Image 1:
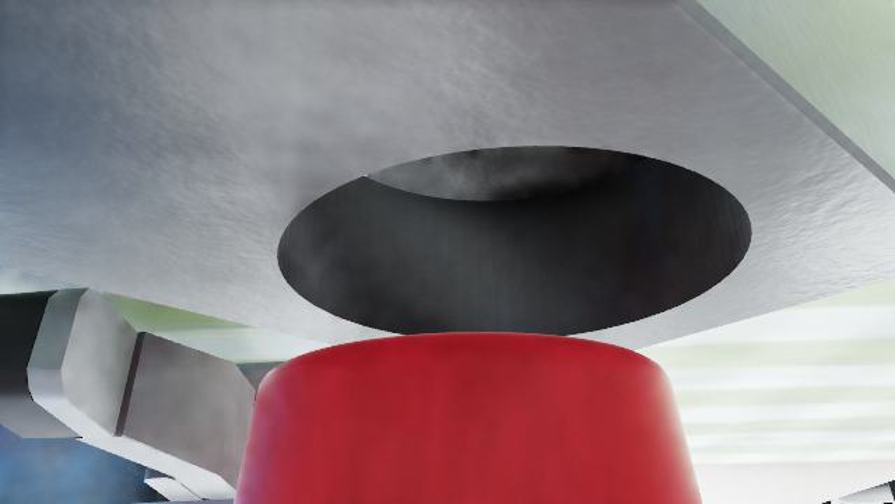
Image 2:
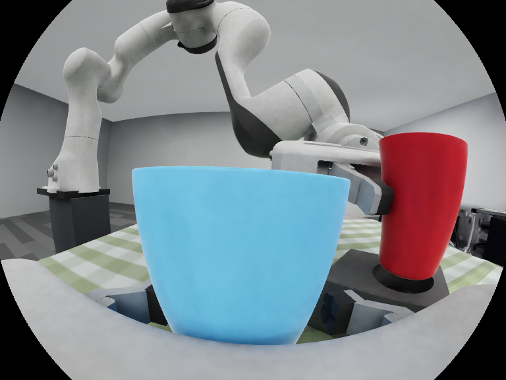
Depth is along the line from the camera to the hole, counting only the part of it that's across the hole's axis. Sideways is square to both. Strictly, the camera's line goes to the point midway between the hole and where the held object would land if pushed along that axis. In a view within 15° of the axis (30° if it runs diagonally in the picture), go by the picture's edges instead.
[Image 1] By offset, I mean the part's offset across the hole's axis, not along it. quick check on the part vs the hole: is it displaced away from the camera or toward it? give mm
away from the camera, 5.1 mm
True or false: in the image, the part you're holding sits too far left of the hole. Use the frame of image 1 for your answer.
True
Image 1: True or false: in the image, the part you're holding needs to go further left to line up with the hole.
False
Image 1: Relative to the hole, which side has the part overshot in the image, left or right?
Left
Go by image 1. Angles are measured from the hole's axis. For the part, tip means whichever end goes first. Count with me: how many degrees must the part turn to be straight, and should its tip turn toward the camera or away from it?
3.1 degrees, away from the camera.
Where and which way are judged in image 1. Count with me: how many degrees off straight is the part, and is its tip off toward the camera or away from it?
3.1 degrees, toward the camera.
